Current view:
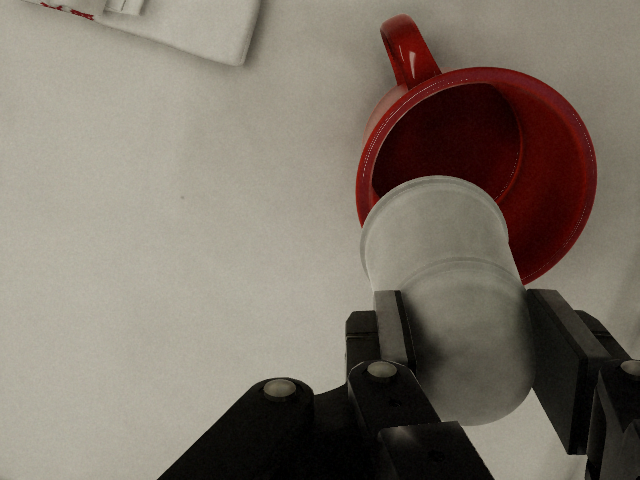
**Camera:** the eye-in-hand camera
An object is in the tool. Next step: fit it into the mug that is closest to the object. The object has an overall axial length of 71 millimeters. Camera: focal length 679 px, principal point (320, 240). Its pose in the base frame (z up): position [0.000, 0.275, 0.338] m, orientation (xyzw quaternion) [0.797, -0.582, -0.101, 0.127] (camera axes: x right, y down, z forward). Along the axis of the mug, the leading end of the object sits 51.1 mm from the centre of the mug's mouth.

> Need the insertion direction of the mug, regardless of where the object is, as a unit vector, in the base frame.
[0.00, 0.00, -1.00]
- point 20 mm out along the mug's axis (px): (489, 205)
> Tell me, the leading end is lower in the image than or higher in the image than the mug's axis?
lower
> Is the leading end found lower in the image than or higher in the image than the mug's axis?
lower
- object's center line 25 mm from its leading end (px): (445, 282)
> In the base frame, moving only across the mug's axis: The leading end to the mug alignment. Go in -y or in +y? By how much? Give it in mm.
21.8 mm -y
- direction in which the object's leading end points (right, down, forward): [0.01, -0.42, 0.91]
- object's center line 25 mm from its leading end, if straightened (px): (445, 273)
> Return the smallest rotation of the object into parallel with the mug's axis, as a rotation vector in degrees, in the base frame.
[-2, 6, 0]
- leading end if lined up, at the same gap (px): (511, 232)
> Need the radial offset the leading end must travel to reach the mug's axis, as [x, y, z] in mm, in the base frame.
[11.0, -21.8, 0.0]
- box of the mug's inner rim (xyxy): [369, 82, 586, 289]
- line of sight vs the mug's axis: 19 degrees
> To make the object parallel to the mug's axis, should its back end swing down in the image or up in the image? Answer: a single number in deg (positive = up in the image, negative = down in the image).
6
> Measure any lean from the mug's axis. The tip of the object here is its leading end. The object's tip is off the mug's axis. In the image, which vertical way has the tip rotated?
Up
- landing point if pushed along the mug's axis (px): (413, 200)
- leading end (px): (432, 244)
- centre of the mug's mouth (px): (477, 191)
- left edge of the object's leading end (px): (359, 243)
